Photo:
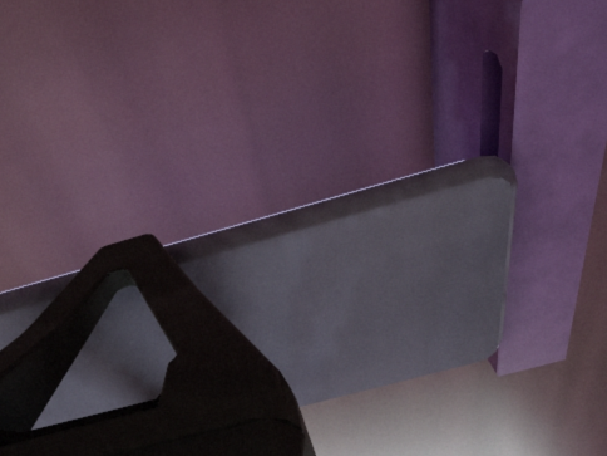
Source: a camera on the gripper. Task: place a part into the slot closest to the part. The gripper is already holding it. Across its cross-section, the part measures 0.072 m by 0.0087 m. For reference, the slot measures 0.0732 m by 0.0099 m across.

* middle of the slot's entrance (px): (487, 187)
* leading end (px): (505, 266)
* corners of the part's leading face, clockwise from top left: (509, 156), (522, 170), (503, 350), (493, 335)
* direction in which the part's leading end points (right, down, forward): [0.96, -0.26, -0.09]
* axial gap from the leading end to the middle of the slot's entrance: 0.10 cm
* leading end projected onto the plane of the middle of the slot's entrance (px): (509, 265)
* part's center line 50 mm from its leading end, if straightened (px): (327, 315)

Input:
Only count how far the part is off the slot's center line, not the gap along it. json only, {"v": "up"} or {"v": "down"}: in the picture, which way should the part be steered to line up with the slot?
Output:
{"v": "up"}

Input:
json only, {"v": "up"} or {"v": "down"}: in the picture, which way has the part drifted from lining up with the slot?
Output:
{"v": "down"}

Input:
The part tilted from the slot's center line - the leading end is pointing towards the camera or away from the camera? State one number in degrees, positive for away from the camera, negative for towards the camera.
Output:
0

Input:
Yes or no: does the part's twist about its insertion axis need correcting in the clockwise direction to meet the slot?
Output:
No

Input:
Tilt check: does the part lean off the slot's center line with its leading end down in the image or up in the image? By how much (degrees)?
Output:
0°

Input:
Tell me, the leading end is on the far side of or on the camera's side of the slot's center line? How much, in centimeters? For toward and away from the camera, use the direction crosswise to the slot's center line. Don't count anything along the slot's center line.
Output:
far side, 0.02 cm

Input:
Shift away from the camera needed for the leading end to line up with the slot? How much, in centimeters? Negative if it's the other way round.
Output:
-0.02
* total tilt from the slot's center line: 0°
